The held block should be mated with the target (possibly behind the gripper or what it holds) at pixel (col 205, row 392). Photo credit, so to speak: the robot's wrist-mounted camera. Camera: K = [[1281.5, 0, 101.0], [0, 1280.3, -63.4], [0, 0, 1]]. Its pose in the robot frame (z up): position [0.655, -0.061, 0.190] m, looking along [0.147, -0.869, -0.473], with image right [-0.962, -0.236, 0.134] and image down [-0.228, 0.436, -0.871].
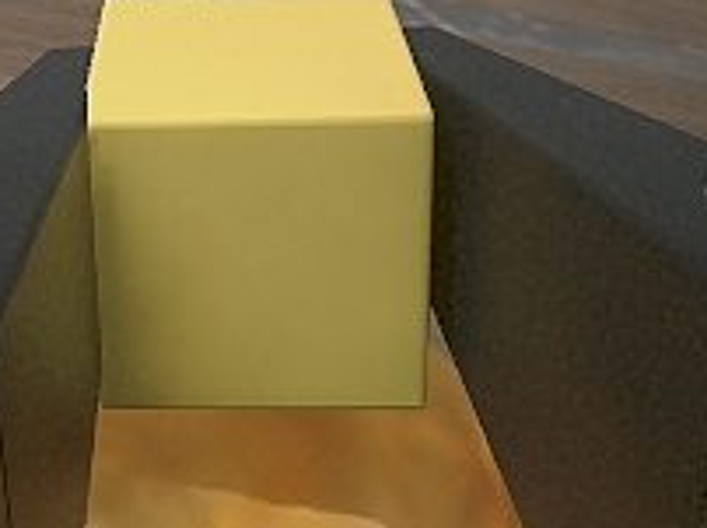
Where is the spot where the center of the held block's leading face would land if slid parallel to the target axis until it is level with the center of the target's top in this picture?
(240, 374)

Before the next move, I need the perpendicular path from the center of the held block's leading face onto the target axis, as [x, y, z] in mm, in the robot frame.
[2.5, 3.0, 0.0]

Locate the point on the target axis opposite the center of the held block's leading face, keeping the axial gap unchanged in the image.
(220, 333)

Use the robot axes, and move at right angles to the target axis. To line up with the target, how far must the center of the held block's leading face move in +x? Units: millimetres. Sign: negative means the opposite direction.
3

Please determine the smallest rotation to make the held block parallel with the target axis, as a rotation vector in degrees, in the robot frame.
[-8, -13, 0]

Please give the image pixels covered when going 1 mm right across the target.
12.0

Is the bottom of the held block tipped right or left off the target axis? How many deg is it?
Right, 13°

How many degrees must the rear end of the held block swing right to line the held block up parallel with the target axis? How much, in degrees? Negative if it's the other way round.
13

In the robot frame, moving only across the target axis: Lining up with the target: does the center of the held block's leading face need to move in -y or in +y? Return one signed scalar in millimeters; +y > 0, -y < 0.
3

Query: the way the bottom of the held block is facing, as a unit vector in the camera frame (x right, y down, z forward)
[0.06, 0.95, 0.31]

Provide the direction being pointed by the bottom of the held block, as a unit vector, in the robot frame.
[-0.23, 0.13, -0.96]

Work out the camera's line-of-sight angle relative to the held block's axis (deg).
55°

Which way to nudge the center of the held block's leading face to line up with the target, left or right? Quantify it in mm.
Left, 2 mm

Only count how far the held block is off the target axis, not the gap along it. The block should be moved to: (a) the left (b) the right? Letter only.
a

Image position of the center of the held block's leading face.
(255, 316)

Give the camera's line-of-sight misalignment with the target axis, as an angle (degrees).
44°

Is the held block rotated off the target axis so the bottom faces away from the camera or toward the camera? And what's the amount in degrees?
Toward, 7°

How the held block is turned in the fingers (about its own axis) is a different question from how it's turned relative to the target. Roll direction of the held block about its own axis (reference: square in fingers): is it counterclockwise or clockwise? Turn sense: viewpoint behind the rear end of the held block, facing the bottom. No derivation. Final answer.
Clockwise

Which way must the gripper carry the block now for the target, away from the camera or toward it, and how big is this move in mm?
Toward the camera, 3 mm.

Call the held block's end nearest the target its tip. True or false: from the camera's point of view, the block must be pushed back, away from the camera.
False
